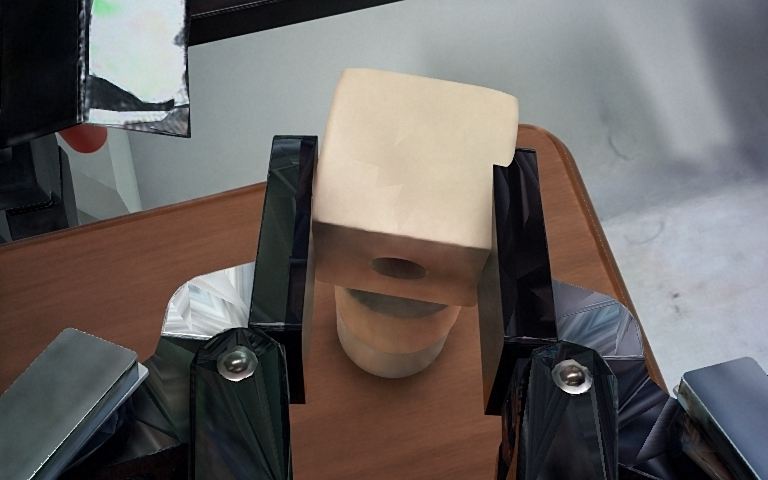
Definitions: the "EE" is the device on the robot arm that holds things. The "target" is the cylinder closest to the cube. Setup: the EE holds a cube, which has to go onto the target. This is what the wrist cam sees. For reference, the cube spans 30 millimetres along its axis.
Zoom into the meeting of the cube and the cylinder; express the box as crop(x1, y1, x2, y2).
crop(260, 120, 510, 370)
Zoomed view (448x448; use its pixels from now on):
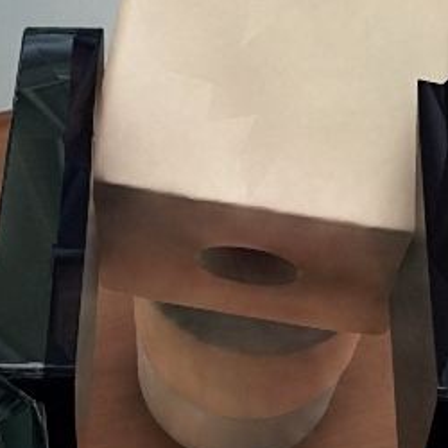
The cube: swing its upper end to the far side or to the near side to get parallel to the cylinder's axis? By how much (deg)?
Far side, 0.9°
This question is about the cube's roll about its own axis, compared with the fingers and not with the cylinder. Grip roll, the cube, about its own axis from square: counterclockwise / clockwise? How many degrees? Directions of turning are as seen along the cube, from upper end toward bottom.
Clockwise, 7.9°
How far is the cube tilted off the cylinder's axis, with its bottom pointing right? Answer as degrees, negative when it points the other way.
-0.3
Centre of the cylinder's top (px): (259, 227)
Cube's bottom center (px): (263, 191)
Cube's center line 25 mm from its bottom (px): (279, 85)
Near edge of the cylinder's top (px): (243, 353)
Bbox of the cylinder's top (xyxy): [127, 108, 391, 355]
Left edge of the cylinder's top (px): (128, 209)
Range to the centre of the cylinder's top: 17.4 cm
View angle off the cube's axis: 22.3°
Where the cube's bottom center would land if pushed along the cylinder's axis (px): (258, 229)
